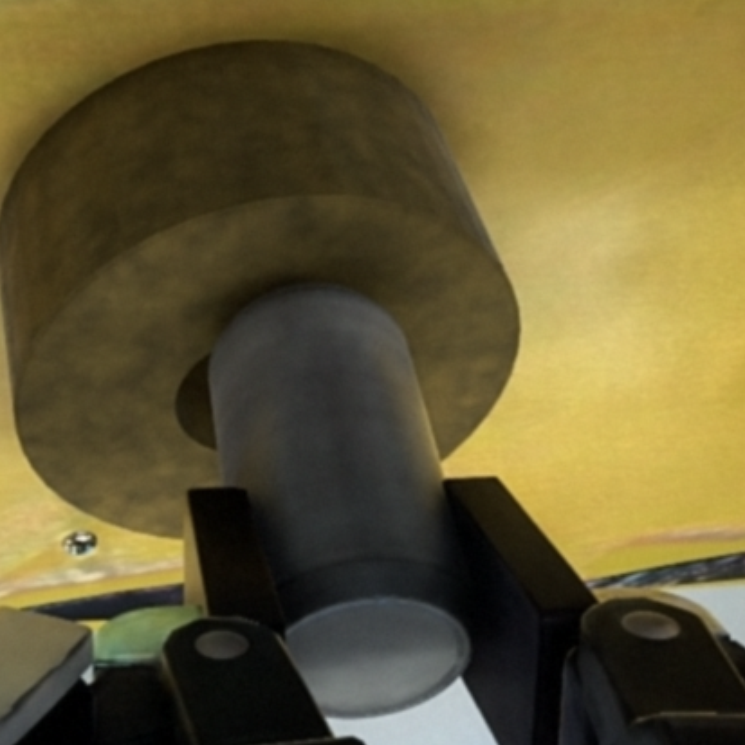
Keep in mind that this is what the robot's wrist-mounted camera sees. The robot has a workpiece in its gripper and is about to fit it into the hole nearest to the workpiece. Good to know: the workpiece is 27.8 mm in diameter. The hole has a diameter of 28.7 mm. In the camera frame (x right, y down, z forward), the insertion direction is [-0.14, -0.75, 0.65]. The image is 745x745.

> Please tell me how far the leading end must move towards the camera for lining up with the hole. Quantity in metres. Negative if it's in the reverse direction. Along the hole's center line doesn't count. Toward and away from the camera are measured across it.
-0.0115

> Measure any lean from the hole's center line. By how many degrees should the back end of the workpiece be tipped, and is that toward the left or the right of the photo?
4°, toward the right.

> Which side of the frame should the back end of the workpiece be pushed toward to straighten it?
Right

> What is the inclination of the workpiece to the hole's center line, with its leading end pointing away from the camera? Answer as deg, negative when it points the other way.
7

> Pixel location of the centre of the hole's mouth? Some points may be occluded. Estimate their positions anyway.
x=269, y=394

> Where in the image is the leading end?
x=303, y=347

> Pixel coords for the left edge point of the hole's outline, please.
x=177, y=420

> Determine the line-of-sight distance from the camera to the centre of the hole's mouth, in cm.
20.8 cm

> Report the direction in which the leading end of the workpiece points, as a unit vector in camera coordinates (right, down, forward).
[-0.04, -0.69, 0.72]

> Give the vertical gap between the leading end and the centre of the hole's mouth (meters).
0.0029

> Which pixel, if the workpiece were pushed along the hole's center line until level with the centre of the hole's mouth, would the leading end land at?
x=299, y=332

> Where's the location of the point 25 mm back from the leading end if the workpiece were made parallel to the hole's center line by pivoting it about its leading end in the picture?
x=346, y=487

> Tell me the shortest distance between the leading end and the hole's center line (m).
0.0134
